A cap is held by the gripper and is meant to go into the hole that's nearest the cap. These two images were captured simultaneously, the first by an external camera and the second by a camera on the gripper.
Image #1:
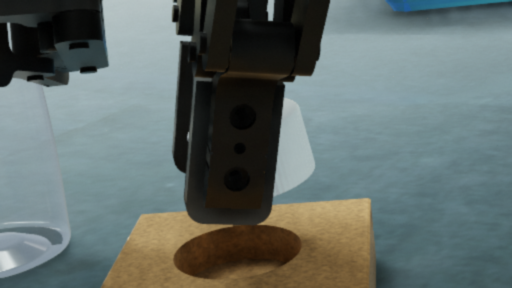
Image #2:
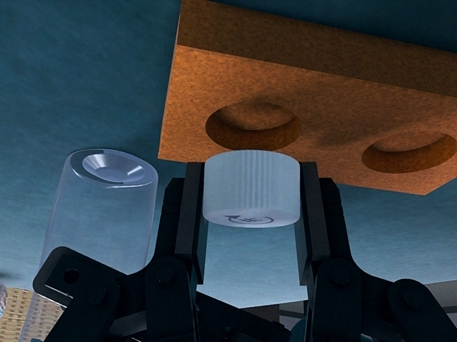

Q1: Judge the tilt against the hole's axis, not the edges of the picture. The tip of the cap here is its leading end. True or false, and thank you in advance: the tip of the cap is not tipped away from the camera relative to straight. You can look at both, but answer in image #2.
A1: True

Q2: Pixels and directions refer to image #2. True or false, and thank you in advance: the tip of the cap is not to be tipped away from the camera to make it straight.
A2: False

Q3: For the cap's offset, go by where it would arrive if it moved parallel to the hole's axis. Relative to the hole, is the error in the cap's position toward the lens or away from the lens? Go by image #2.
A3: Toward the lens

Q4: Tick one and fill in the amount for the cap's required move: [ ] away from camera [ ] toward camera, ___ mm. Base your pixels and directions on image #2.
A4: Away from camera, 8.8 mm
